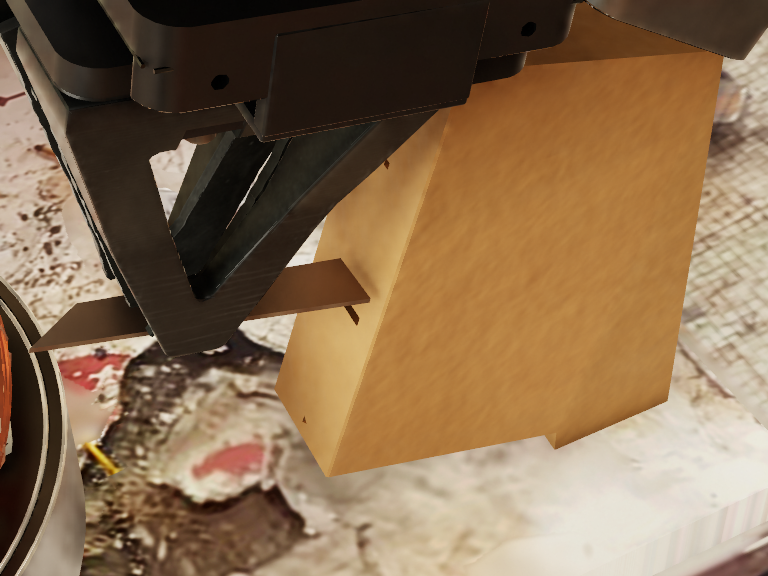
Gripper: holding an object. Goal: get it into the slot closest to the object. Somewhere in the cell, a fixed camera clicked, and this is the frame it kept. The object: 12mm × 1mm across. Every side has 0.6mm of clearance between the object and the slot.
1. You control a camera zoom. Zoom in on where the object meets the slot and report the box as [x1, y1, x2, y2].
[260, 180, 460, 380]
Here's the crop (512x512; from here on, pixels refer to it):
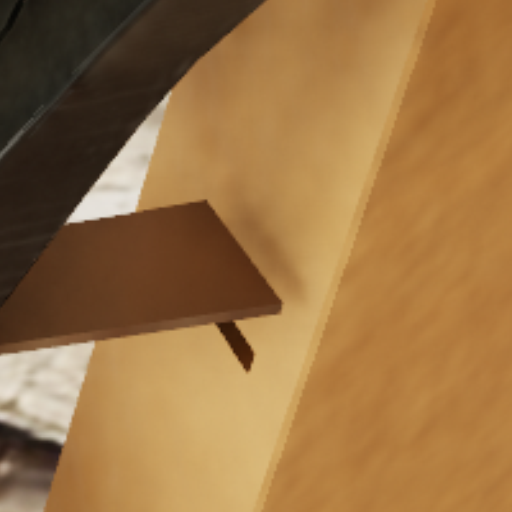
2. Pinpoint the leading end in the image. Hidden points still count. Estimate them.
(243, 256)
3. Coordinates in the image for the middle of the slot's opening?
(213, 305)
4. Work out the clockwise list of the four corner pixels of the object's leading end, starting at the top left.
(207, 199), (283, 303), (280, 313), (204, 210)
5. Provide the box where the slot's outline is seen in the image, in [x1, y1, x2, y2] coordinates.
[172, 237, 255, 375]
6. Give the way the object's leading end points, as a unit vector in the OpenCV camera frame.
[0.86, -0.15, 0.49]
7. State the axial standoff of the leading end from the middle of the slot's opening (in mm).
2.5 mm
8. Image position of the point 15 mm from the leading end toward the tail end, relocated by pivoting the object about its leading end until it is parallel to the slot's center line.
(59, 281)
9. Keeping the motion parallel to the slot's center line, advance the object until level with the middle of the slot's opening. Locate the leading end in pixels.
(273, 252)
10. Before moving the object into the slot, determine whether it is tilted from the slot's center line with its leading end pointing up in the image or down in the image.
up
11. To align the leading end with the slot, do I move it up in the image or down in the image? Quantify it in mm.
down, 3.3 mm
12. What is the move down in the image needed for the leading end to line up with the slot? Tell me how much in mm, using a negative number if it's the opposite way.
3.3
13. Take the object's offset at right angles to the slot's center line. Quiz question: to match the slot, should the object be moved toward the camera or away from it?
Away from it
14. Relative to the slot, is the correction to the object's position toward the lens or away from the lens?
Away from the lens
